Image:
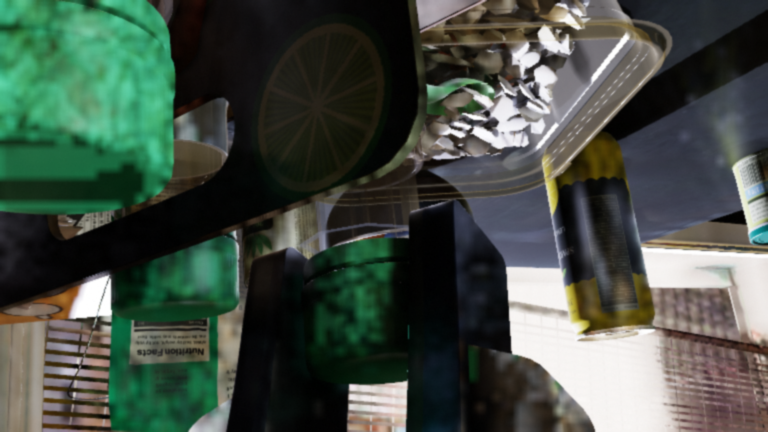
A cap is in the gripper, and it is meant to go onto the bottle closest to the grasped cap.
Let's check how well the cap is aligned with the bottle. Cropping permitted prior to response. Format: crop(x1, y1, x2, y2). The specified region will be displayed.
crop(260, 160, 500, 400)
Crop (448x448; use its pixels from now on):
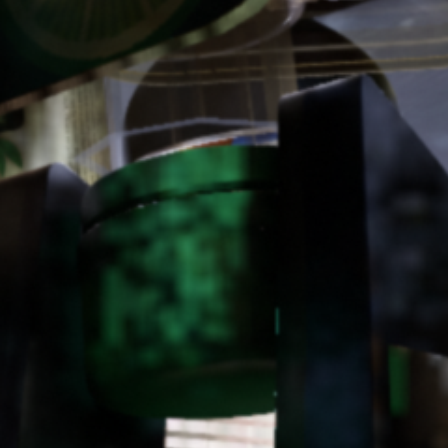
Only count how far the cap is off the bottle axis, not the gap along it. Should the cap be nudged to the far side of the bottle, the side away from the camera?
No
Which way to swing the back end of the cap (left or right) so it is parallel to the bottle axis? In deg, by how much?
1° right
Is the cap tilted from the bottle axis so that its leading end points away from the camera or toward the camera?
Away
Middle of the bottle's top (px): (188,151)
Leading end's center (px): (219,196)
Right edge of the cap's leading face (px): (358,185)
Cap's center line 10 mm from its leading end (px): (228,304)
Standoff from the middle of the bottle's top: 4.0 mm
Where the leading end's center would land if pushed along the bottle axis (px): (215,154)
